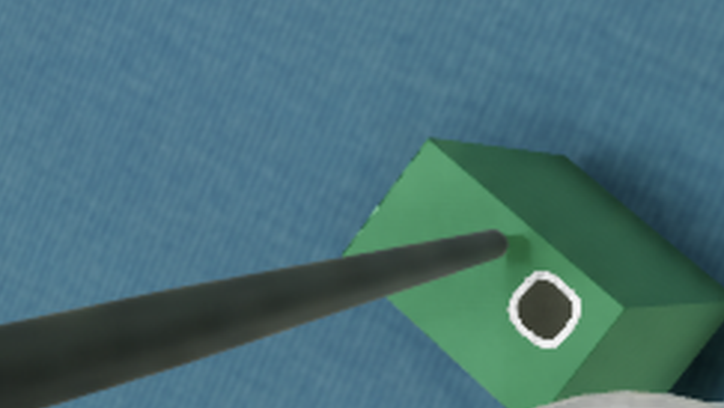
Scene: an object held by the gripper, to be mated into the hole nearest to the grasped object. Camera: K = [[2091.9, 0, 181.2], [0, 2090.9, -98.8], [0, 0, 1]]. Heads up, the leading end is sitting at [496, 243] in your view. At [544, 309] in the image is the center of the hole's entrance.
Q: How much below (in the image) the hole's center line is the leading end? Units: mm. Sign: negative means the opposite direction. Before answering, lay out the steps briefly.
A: Leading end at [496, 243], hole at [544, 309]
Gap along the axis ≈ 4.8 mm
Pushed straight in, it lands at [510, 243]
Its miss has a component of 66.5 px toward the top of the picture
Scale that way ≈ 8.64 px/mm
Offset = 66.5 / 8.64 = 7.7 mm
Answer: -7.7
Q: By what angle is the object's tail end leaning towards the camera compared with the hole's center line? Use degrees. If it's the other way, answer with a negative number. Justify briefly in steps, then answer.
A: If it were straight, the object would be seen about 20° from end-on
It's seen about 20° from end-on
Its tail end leans 20 - 20 = 0°
Answer: 0
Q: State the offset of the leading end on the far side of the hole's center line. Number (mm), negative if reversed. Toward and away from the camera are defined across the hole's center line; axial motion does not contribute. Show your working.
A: Leading end at [496, 243], hole at [544, 309]
Gap along the axis ≈ 4.8 mm
Pushed straight in, it lands at [510, 243]
Its miss has a component of 30.5 px further from the camera
Scale that way ≈ 8.1 px/mm
Offset = 30.5 / 8.1 = 3.8 mm
Answer: 3.8
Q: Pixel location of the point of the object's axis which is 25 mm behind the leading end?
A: [417, 264]
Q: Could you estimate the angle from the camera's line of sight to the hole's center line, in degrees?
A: 19
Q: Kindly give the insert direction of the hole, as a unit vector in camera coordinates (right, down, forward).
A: [0.48, 0.15, 0.86]
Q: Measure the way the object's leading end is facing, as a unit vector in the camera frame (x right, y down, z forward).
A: [0.47, 0.06, 0.88]
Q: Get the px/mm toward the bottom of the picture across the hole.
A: 8.7
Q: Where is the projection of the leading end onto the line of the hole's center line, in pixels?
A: [530, 310]
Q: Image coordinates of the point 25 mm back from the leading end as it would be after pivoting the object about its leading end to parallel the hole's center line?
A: [413, 242]
